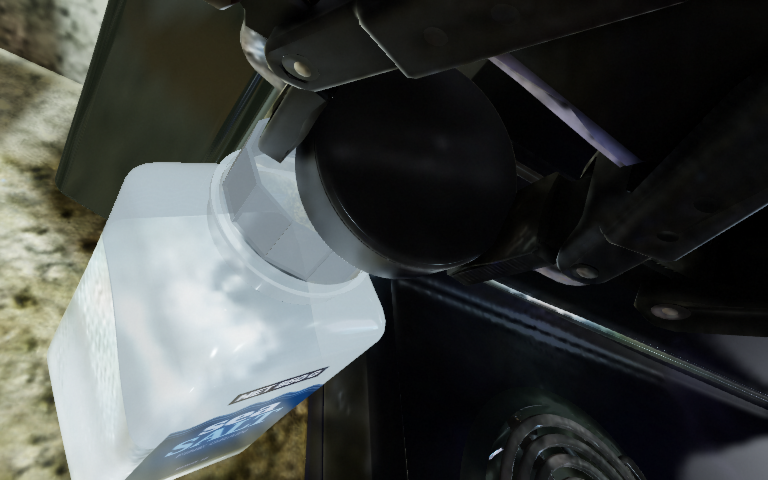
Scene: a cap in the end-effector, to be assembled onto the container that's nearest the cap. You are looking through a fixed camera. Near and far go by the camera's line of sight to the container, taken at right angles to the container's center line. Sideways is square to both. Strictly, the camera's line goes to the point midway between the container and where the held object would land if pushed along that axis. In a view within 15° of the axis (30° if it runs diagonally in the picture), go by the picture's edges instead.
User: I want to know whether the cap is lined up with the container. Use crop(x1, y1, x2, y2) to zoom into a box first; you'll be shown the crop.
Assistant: crop(120, 20, 560, 460)
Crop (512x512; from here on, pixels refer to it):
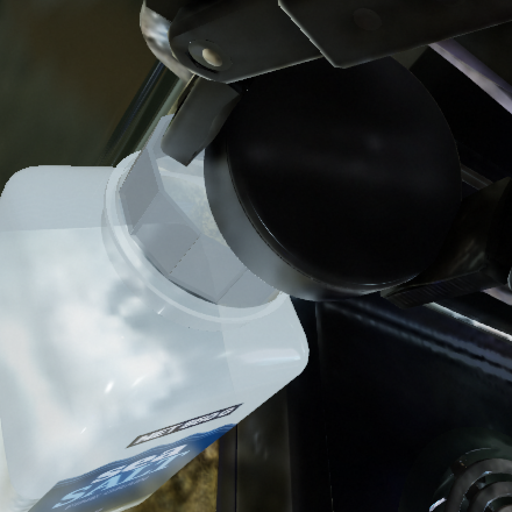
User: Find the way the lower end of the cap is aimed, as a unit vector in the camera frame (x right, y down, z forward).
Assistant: [-0.43, 0.22, 0.88]
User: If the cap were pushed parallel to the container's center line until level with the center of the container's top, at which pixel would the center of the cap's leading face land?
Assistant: [286, 217]
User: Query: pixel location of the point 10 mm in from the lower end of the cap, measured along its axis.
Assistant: [336, 169]
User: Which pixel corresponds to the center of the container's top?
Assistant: [244, 184]
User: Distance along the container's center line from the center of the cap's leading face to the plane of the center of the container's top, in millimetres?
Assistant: 12.9 mm
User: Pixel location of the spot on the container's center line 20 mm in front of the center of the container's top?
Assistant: [290, 126]
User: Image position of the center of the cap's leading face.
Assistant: [316, 183]
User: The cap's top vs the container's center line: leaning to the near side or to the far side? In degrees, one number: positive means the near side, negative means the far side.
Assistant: +27
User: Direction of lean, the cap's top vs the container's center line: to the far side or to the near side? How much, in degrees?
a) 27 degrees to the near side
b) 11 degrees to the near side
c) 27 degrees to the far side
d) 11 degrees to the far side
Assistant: a
